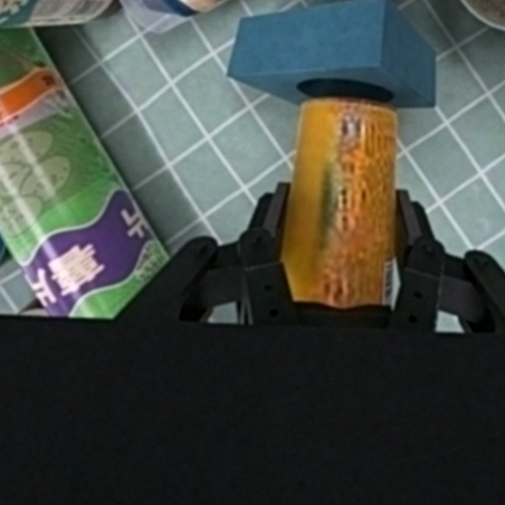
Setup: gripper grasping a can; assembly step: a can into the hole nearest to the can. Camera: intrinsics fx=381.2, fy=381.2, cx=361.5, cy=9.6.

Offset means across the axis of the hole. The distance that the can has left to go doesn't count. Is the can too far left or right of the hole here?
right
